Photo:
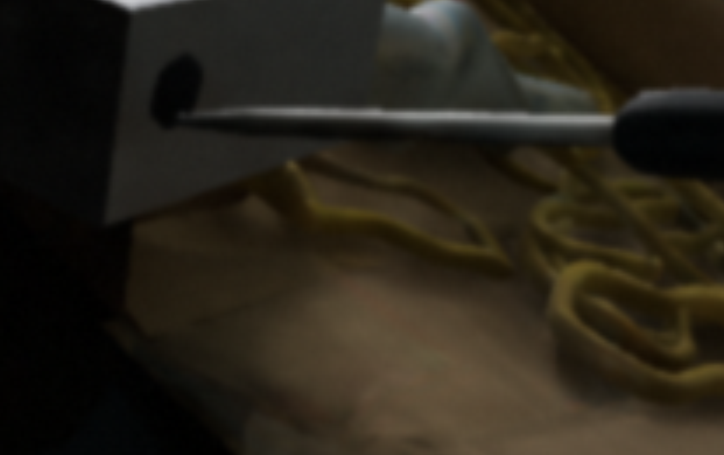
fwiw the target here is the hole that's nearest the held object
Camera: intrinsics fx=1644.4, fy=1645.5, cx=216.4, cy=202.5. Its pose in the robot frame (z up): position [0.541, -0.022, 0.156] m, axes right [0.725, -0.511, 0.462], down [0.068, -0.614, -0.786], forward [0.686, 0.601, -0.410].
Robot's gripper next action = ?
Tilt the held object's rear end 17.1° toward the bottom of the picture and 4.4° away from the viewer, pivoting on its leading end. Move the held object 2 mm toward the top of the picture. Then guide it straight in.

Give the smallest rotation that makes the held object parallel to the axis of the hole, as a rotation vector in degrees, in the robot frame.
[17, 4, 0]

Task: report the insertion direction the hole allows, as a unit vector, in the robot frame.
[-0.21, 0.93, -0.30]

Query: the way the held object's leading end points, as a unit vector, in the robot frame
[-0.18, 0.80, -0.57]

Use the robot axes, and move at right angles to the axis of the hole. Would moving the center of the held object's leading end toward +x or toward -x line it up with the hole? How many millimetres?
0 mm
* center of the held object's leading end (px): [179, 120]
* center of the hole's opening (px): [177, 91]
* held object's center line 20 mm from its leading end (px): [438, 127]
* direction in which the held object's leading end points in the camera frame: [-0.81, -0.05, 0.59]
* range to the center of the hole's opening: 11.3 cm
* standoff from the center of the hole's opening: 1 mm
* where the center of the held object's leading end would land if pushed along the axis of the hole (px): [168, 115]
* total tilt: 17.6°
